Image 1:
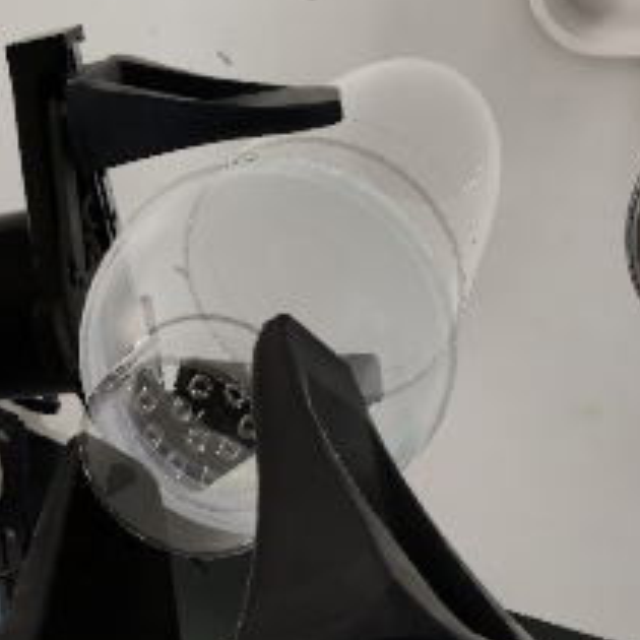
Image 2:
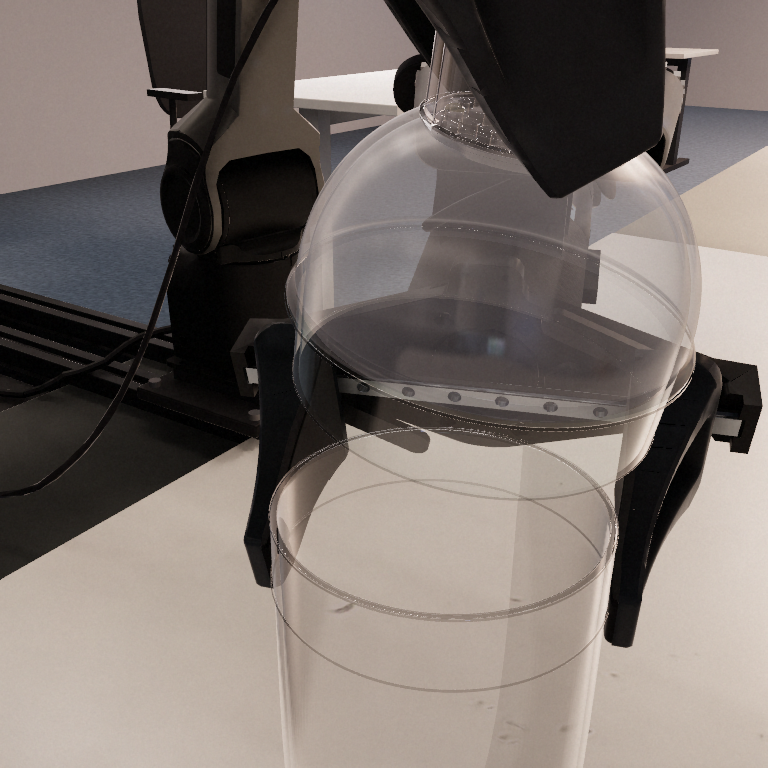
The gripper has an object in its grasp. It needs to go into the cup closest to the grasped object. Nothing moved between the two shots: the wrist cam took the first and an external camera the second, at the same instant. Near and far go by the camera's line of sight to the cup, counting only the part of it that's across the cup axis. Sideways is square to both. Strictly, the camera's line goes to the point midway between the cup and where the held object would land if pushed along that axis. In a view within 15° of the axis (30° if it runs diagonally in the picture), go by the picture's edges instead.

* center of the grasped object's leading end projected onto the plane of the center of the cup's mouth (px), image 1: [330, 257]
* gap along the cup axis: 37.1 mm
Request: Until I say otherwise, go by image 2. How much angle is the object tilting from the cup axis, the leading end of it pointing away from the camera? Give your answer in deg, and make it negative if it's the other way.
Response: +8
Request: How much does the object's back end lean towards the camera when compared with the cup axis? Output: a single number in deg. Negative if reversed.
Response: +8
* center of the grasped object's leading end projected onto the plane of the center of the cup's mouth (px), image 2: [465, 519]
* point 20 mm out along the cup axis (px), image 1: [295, 311]
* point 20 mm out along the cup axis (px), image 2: [444, 434]
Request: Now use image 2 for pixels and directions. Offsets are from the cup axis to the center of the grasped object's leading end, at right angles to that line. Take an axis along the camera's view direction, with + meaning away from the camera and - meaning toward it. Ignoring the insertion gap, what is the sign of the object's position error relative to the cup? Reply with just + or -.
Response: -
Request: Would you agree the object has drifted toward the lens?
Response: Yes
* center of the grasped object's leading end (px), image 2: [473, 380]
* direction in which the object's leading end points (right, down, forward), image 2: [-0.12, 0.83, 0.54]
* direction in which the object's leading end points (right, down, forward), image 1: [0.24, -0.27, 0.93]
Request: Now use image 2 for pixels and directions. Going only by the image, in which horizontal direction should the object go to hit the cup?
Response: Leftward
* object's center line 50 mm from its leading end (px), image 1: [227, 401]
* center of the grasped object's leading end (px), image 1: [287, 318]
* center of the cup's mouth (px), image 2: [441, 505]
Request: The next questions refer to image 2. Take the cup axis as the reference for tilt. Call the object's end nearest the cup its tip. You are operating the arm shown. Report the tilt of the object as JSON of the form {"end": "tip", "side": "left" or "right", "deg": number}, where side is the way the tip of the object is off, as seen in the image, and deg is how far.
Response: {"end": "tip", "side": "left", "deg": 8}
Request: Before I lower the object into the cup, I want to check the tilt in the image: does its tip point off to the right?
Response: No
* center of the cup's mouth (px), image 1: [317, 279]
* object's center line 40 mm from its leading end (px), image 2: [509, 213]
